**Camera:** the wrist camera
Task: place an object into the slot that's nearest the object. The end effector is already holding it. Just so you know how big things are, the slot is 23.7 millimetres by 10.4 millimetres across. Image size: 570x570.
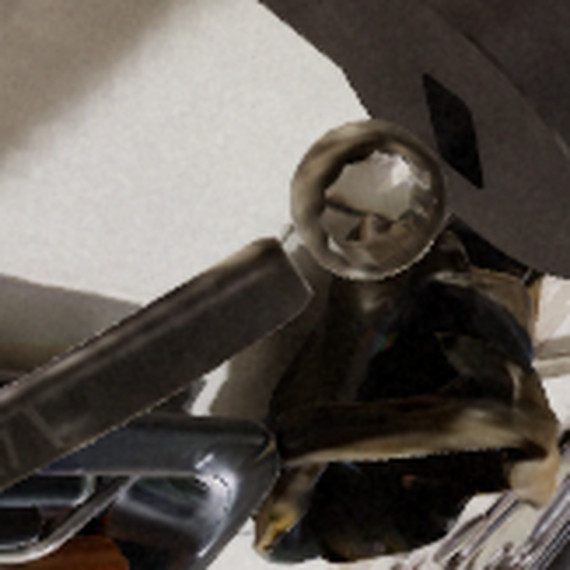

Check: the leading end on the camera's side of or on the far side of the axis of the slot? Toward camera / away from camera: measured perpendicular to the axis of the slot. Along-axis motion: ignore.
Camera's side
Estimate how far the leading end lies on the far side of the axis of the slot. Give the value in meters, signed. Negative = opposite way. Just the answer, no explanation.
-0.0055
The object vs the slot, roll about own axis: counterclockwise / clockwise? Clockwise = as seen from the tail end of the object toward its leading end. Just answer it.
Counterclockwise
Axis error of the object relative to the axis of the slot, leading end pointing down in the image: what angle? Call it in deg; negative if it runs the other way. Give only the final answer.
10
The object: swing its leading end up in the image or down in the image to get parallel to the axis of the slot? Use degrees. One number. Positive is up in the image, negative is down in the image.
10
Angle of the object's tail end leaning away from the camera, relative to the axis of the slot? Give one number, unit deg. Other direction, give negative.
8
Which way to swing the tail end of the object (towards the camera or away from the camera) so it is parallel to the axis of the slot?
Towards
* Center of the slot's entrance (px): (453, 133)
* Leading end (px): (433, 158)
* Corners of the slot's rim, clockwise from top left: (418, 67), (470, 105), (485, 194), (439, 157)
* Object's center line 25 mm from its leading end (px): (283, 251)
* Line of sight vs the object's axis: 81°
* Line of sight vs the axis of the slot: 71°
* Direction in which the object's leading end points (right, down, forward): [0.85, -0.52, 0.04]
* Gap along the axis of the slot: 0.0067 m
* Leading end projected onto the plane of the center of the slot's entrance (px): (466, 128)
